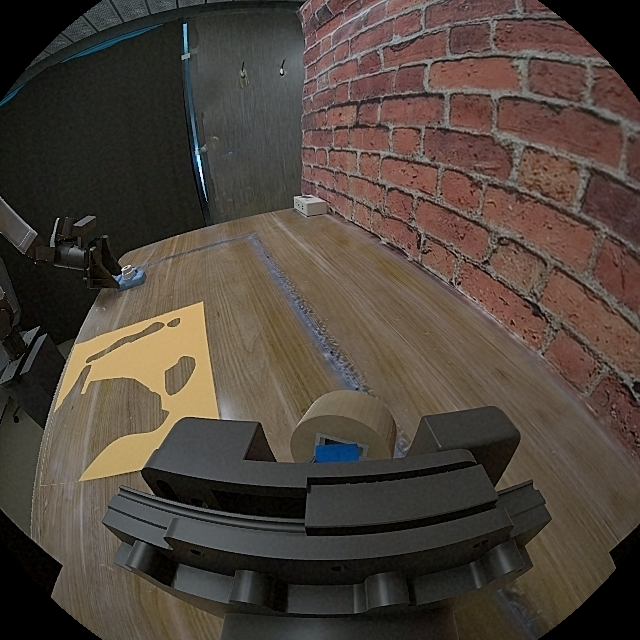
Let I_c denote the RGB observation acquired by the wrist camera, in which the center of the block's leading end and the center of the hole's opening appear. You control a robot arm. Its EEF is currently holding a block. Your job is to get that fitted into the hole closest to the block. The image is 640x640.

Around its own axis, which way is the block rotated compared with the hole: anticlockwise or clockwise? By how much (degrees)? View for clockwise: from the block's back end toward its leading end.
8° anticlockwise
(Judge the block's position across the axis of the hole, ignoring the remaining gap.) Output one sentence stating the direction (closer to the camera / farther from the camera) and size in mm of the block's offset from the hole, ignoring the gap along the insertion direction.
The block is 3 mm closer to the camera.
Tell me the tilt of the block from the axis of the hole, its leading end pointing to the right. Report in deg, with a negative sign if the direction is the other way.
-18
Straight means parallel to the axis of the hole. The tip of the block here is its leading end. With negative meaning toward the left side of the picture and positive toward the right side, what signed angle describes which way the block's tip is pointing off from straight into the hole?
-18°
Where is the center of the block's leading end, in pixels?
[336, 458]
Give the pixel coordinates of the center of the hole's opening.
[338, 458]
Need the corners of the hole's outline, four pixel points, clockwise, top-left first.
[320, 436], [363, 447], [356, 477], [316, 466]
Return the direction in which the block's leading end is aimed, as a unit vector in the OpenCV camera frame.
[0.01, -0.23, 0.97]
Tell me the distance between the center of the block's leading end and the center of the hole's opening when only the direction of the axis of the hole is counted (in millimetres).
5
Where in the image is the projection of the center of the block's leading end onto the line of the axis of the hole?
[336, 462]
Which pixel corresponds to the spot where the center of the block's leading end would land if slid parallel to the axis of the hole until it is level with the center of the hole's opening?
[338, 454]
